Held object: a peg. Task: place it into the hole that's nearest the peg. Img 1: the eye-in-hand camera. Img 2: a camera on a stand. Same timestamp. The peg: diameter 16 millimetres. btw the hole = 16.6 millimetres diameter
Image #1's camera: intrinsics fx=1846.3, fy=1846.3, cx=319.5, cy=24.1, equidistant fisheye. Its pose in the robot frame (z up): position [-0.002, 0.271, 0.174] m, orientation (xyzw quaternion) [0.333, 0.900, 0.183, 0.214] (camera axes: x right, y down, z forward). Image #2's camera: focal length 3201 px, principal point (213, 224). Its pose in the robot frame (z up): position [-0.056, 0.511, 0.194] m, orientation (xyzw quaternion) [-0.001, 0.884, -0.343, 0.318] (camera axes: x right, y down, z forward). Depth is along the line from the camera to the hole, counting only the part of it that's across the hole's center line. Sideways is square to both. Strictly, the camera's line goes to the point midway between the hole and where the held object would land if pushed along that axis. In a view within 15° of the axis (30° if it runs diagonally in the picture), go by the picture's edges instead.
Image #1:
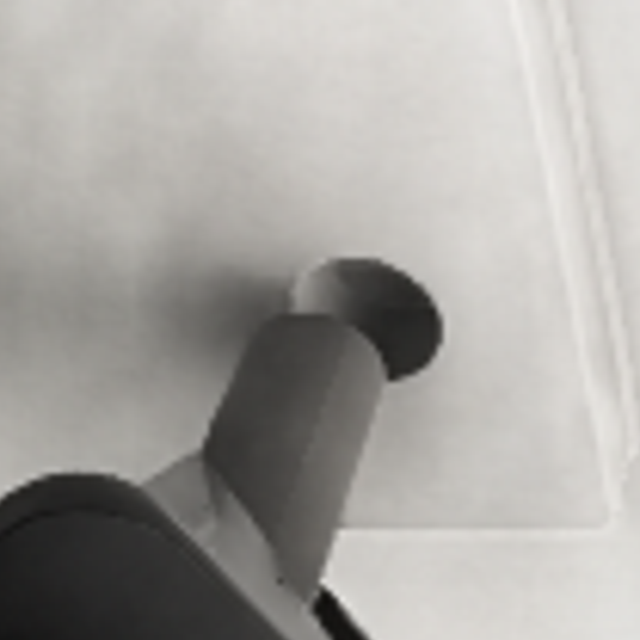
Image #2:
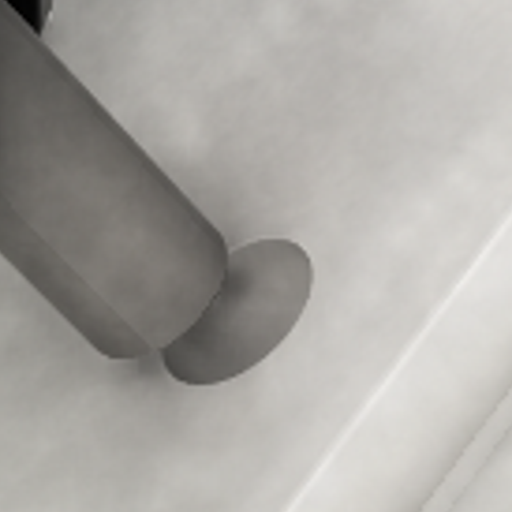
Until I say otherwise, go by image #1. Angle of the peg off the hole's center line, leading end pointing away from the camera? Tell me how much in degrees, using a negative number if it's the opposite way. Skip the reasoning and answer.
+0.5
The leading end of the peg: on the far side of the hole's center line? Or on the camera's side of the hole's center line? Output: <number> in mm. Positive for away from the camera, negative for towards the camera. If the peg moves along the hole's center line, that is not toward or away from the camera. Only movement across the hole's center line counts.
+5.1
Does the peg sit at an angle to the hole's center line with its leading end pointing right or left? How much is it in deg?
1.5° left
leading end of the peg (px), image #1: (315, 366)
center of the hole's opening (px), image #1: (365, 321)
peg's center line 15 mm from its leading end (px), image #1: (281, 456)
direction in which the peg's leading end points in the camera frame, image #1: [0.24, -0.48, 0.85]
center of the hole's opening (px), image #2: (235, 309)
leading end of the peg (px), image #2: (159, 292)
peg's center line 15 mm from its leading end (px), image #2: (66, 196)
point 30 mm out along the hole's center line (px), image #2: (45, 108)
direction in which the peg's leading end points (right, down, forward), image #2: [0.55, 0.60, 0.59]
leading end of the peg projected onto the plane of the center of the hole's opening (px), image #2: (185, 319)
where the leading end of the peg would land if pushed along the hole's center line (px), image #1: (325, 342)
